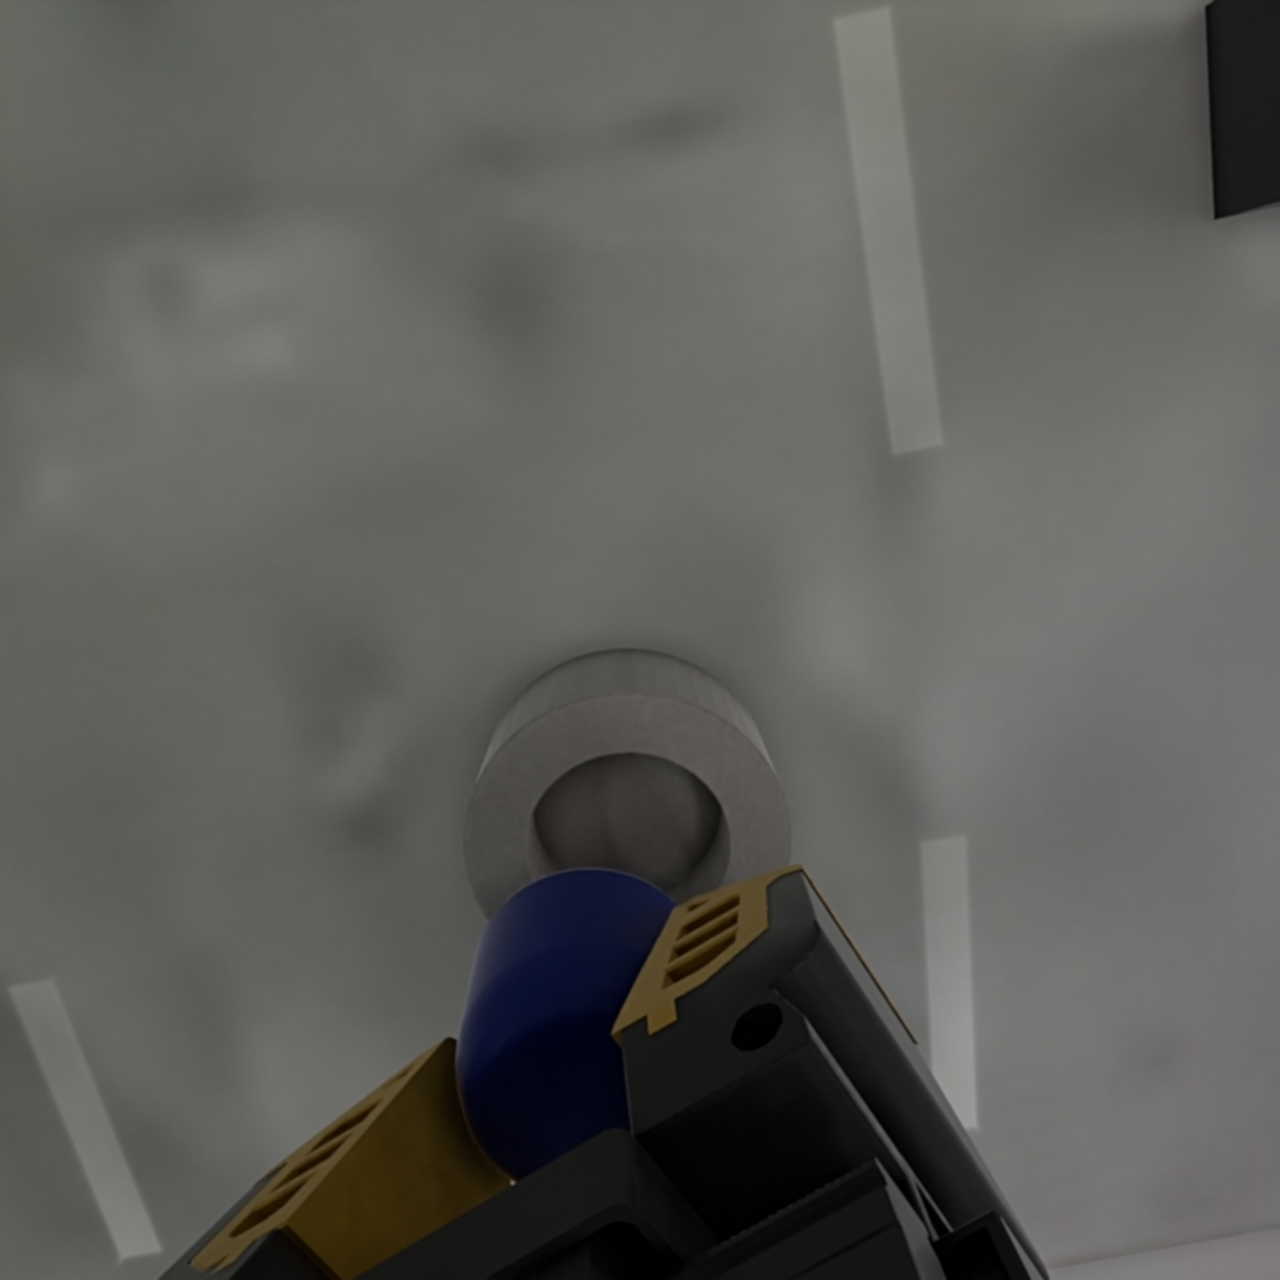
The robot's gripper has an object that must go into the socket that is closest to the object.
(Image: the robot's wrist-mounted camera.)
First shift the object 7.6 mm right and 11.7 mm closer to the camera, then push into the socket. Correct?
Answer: Yes. It's already straight, so go ahead.
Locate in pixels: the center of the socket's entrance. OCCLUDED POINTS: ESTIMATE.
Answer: [628, 848]
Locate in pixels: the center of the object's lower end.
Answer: [589, 965]
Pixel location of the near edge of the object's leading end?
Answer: [590, 864]
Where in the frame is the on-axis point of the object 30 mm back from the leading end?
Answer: [588, 1073]
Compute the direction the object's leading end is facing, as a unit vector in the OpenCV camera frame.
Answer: [-0.05, -0.25, 0.97]
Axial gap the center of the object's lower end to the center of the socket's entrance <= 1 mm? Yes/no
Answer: no
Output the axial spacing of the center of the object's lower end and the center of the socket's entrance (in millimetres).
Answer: 26.0 mm
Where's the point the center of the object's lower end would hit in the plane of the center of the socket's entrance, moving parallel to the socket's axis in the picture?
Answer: [592, 896]
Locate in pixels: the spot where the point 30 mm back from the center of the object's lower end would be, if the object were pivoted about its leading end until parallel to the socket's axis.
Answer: [583, 1073]
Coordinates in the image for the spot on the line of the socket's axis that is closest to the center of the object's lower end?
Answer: [629, 912]
